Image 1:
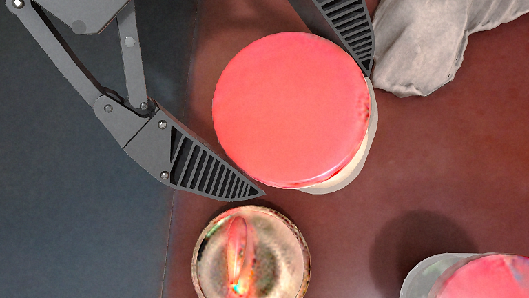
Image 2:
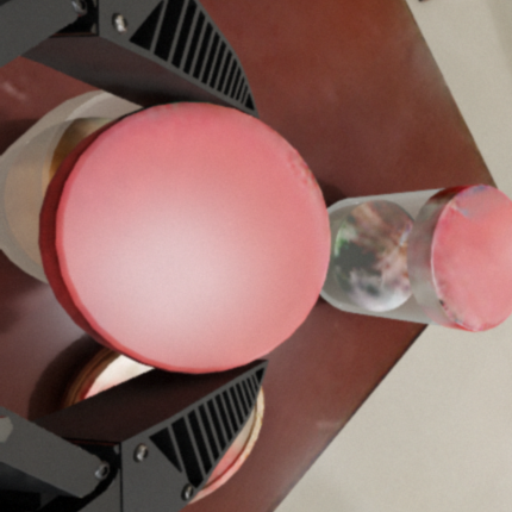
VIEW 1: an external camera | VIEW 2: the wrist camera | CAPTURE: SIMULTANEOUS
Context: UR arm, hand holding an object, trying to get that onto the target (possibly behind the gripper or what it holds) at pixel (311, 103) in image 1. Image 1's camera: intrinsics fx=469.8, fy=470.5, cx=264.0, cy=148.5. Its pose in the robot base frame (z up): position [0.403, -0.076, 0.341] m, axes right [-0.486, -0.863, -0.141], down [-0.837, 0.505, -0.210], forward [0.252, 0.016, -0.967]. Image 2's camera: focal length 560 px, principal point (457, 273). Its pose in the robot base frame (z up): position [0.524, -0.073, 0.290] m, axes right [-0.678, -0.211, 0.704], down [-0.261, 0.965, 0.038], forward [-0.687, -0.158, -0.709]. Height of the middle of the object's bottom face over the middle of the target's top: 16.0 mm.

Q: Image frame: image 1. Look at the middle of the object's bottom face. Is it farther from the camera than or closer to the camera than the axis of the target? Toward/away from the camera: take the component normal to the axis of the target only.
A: closer

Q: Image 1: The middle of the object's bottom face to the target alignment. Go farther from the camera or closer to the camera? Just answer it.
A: farther
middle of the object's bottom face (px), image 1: (291, 114)
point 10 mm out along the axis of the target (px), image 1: (310, 96)
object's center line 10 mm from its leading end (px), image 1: (290, 108)
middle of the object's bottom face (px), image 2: (193, 239)
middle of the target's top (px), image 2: (171, 194)
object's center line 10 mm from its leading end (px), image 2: (208, 239)
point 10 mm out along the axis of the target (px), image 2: (183, 192)
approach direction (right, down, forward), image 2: [-0.70, -0.04, 0.71]
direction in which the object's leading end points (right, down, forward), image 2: [-0.72, -0.05, 0.69]
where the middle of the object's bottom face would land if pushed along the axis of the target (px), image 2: (174, 239)
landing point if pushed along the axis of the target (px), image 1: (294, 123)

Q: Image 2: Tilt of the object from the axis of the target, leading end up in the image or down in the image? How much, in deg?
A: 1° up

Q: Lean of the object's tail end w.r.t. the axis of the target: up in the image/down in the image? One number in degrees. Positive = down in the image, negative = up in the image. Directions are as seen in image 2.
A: 1
